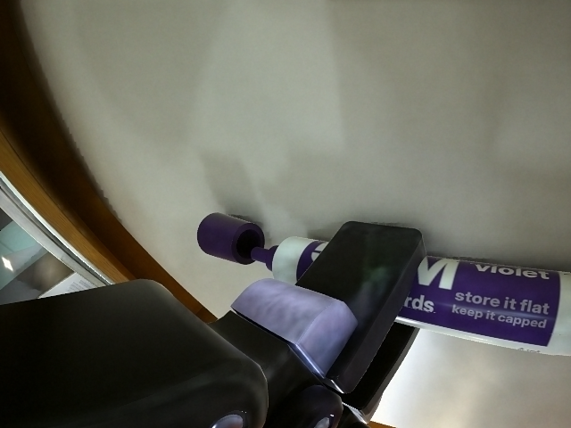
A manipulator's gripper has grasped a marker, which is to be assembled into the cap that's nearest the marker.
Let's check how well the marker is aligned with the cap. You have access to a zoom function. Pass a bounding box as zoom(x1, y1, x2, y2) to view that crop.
zoom(220, 190, 330, 300)
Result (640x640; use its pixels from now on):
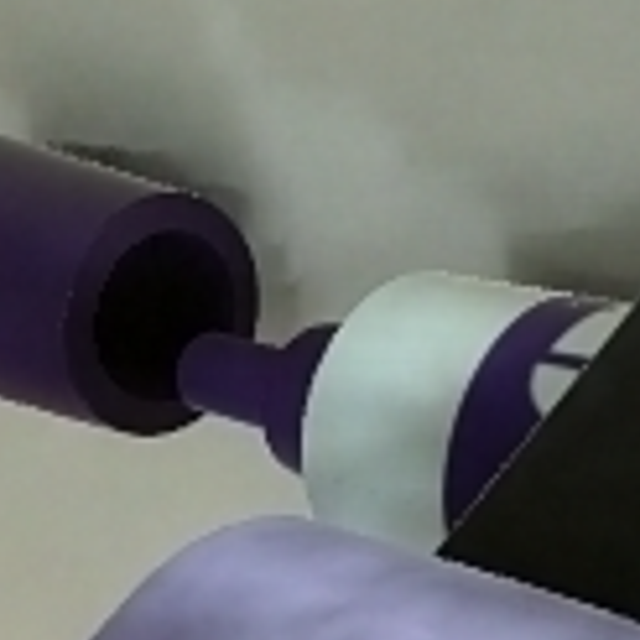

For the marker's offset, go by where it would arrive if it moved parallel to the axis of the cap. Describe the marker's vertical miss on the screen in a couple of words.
Too far down
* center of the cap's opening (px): x=167, y=316
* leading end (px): x=187, y=366
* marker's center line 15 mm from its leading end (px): x=357, y=410
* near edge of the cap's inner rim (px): x=99, y=294
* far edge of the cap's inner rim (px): x=230, y=337
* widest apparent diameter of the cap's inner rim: 175 px
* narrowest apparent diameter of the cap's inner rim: 135 px
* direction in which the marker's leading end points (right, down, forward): [-0.72, -0.07, 0.69]
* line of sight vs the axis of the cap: 39°
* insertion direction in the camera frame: [-0.70, -0.10, 0.70]
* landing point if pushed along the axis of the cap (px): x=163, y=358
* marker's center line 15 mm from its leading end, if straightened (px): x=353, y=419
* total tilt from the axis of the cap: 2°
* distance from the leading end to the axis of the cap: 2.7 mm
